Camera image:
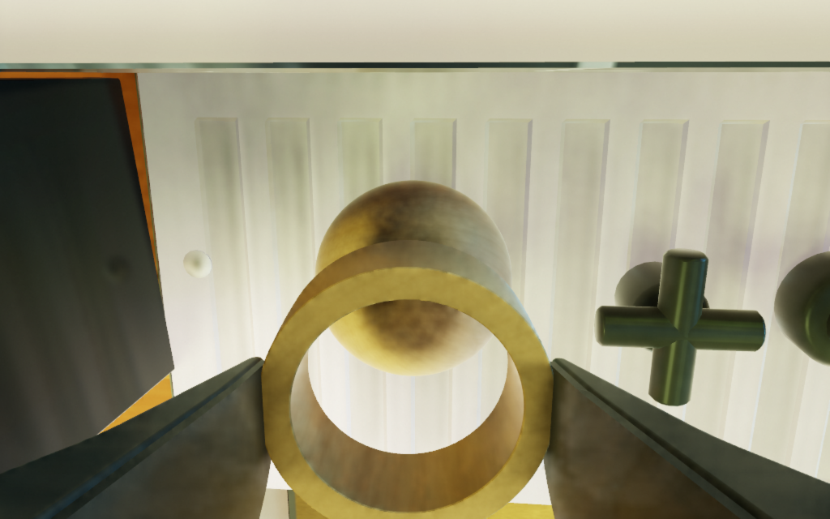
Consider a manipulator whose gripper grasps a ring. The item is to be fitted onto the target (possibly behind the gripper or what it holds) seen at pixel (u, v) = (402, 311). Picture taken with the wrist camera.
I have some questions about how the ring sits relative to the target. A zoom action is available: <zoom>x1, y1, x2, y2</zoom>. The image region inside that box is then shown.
<zoom>180, 89, 610, 519</zoom>
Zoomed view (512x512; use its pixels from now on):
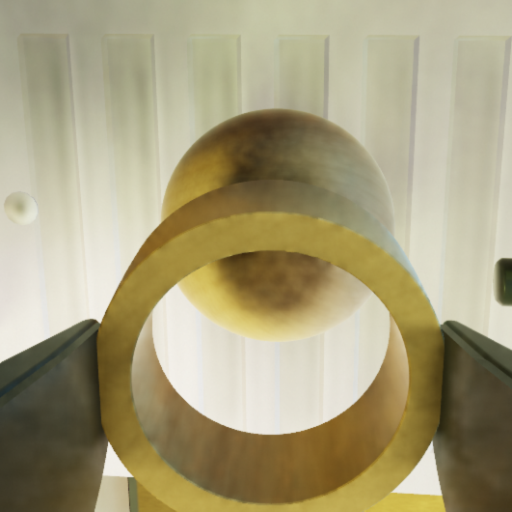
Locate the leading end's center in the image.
(271, 328)
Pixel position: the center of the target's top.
(265, 264)
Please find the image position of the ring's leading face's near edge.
(309, 183)
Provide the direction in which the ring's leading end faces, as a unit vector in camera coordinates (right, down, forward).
[-0.01, -0.25, 0.97]
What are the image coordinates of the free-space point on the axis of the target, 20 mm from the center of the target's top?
(248, 320)
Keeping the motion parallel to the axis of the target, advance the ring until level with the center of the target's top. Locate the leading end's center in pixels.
(280, 288)
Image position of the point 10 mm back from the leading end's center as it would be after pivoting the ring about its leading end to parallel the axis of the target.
(263, 363)
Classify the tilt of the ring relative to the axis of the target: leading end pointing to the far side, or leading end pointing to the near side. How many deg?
2 deg to the far side
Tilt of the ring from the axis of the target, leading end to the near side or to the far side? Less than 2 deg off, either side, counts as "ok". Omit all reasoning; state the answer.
far side
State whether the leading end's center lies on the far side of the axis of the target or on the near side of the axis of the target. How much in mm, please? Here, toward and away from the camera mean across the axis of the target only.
3 mm to the far side
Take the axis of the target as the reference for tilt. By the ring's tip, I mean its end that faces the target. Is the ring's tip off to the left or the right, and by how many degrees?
The left, 5°
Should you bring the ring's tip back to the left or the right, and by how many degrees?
The right, 5°
